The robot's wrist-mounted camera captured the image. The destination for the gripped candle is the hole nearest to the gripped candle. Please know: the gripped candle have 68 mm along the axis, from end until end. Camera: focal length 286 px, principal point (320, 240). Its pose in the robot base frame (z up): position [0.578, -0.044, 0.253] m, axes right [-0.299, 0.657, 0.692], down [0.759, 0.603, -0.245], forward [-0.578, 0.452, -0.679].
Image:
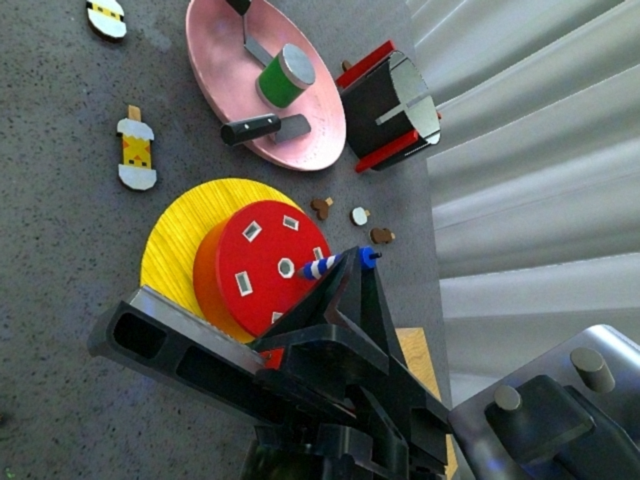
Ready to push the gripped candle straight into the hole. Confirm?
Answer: No. Shift the gripped candle 7 mm up in the image and 3 mm toward the camera. Then slide it straight in.

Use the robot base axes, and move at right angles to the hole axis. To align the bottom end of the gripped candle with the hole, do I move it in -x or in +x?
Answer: -x

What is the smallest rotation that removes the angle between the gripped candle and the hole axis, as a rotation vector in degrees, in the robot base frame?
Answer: [1, 0, 0]

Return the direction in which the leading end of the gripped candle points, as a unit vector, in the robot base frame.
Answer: [0.00, -0.01, -1.00]

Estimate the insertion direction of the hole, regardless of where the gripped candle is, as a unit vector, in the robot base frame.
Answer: [0.00, 0.00, -1.00]

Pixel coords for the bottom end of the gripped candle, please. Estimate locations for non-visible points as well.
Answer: (299, 274)

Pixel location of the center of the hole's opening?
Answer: (286, 268)

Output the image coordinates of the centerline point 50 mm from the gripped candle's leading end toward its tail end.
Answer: (354, 260)

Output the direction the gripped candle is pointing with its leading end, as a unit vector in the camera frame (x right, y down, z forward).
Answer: [-0.70, 0.24, 0.68]

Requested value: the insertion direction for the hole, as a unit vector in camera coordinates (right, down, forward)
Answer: [-0.69, 0.25, 0.68]

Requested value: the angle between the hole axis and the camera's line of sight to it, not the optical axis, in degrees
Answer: 39 degrees

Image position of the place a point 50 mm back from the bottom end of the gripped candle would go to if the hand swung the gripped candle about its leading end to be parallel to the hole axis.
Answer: (354, 260)

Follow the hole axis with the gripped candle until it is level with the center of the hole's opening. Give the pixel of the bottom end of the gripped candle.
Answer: (291, 276)
